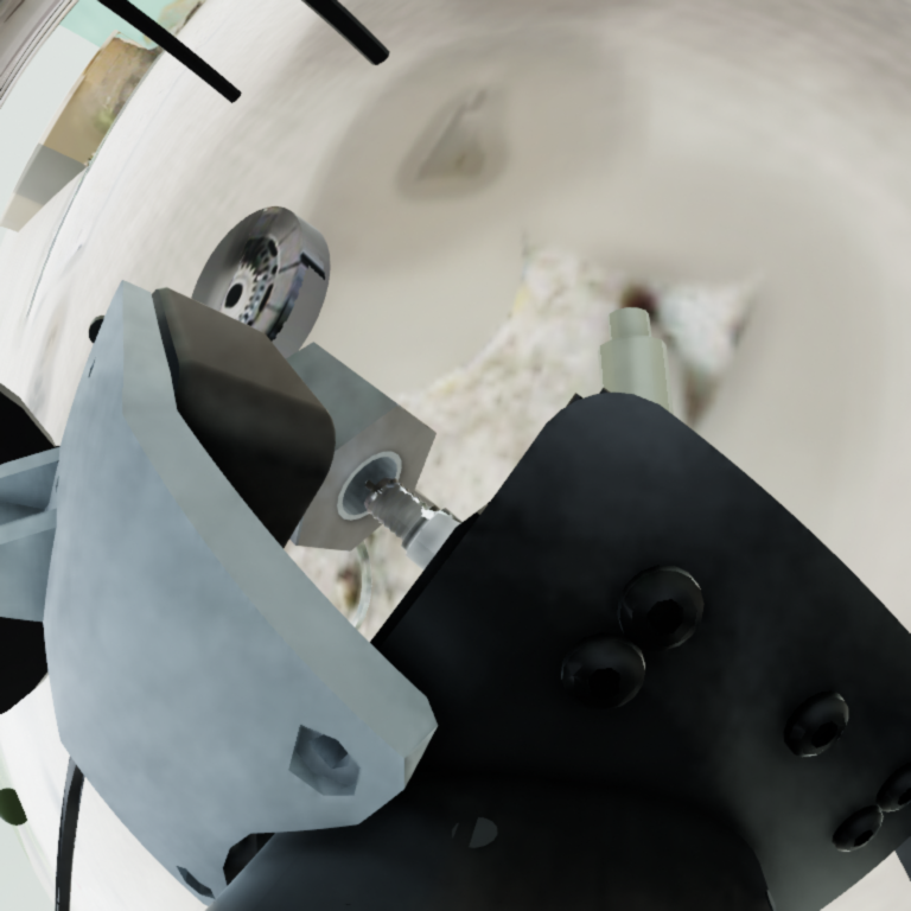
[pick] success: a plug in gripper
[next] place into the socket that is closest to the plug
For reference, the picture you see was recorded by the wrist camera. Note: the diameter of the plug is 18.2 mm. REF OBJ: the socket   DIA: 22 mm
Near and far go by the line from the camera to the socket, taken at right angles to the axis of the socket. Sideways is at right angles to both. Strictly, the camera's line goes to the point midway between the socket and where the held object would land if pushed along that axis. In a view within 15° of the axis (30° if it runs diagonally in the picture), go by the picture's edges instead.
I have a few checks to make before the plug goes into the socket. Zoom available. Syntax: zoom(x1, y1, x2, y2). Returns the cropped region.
zoom(300, 410, 460, 570)
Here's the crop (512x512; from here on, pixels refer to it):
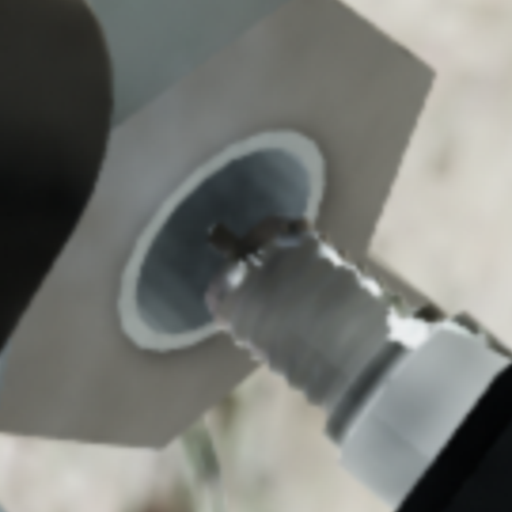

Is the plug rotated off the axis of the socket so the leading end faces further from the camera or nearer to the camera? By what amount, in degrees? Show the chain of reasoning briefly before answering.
If it were straight, the plug would be seen about 59° from end-on
It's seen about 73° from end-on
Its back end leans 73 - 59 = 14° further from the camera, so its leading end points nearer to the camera
Answer: 14° nearer

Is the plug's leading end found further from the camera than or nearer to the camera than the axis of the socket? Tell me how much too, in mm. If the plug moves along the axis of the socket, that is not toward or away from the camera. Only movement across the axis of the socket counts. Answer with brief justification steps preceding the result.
Leading end at (210, 228), socket at (225, 243)
Gap along the axis ≈ 0.2 mm
Pushed straight in, it lands at (209, 227)
Its miss has a component of 23.3 px nearer to the camera
Scale that way ≈ 5.31 px/mm
Offset = 23.3 / 5.31 = 4.4 mm
Answer: 4.4 mm nearer

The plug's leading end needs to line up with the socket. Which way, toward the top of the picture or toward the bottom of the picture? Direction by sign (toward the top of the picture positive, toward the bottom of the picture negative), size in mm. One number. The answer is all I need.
-0.1

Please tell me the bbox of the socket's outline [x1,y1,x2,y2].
[136, 148, 309, 335]

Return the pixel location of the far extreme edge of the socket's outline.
(265, 280)

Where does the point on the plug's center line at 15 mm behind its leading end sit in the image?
(330, 329)

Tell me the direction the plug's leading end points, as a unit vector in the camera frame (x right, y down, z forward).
[-0.78, -0.60, 0.18]

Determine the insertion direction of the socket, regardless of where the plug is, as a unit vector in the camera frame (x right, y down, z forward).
[-0.73, -0.55, 0.41]

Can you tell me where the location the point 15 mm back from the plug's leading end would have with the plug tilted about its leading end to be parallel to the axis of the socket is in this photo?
(317, 325)
